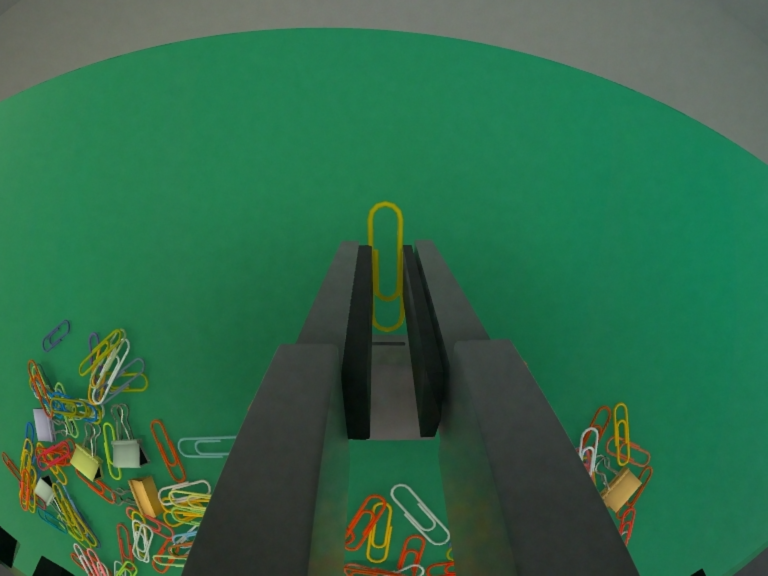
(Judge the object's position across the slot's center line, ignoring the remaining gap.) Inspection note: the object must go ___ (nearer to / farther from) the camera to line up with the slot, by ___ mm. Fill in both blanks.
Farther from, 3 mm
